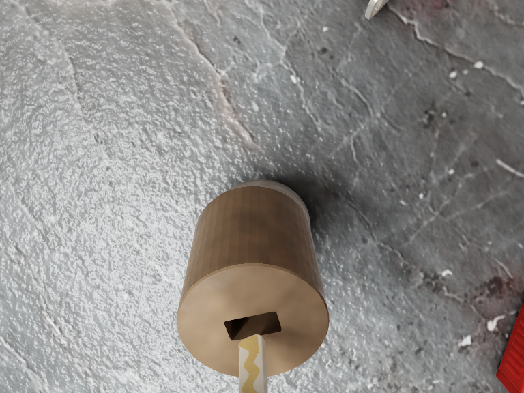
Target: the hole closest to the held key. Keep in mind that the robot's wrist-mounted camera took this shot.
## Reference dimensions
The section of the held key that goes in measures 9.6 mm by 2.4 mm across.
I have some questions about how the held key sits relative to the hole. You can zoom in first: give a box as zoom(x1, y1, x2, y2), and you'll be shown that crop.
zoom(170, 253, 310, 393)
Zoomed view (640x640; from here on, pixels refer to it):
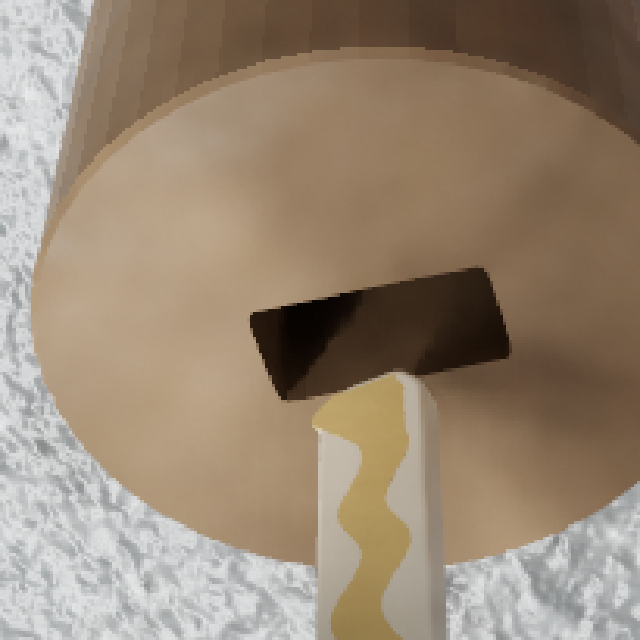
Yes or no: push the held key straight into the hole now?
No. Turn the held key 12° clockwise, as seen from its back end. Then slide it straight in.
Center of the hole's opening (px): (380, 335)
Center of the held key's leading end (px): (374, 390)
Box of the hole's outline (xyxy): [244, 264, 515, 404]
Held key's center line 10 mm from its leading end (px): (376, 525)
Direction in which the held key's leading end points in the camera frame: [-0.03, -0.47, 0.88]
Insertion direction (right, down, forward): [-0.02, -0.47, 0.88]
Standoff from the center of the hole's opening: 4.5 mm
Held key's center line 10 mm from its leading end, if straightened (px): (374, 526)
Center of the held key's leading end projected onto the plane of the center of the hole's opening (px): (374, 335)
